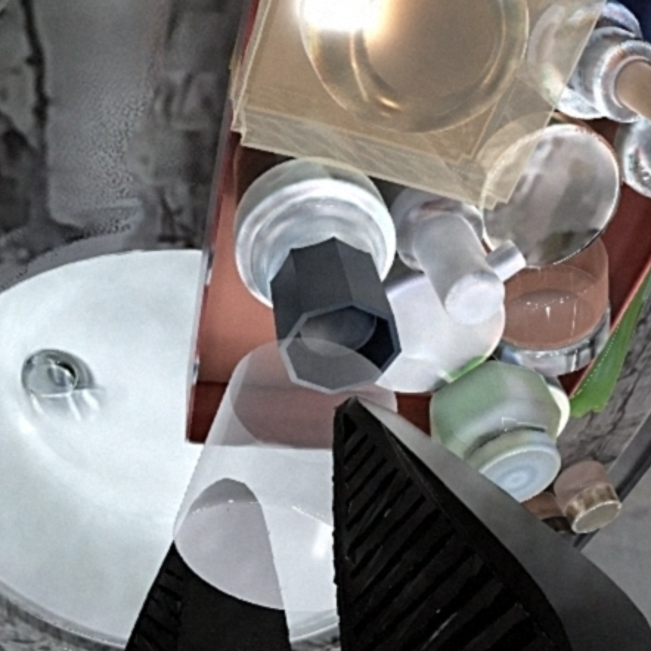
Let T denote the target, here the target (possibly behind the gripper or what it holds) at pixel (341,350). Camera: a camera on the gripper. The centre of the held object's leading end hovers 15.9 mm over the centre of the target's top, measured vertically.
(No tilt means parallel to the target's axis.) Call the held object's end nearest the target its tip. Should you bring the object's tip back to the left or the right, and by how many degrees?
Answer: The left, 16°

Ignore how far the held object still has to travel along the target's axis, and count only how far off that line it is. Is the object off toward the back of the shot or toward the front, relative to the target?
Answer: Toward the front

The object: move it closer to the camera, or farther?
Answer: Farther

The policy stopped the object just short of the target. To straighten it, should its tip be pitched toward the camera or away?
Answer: Its tip should be pitched toward the camera.

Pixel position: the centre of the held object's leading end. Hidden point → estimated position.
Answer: (311, 405)

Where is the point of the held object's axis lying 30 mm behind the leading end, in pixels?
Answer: (279, 541)

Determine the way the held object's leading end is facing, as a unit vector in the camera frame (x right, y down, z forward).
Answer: [0.16, -0.61, 0.78]

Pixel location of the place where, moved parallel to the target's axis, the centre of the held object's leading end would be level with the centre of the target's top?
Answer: (301, 348)
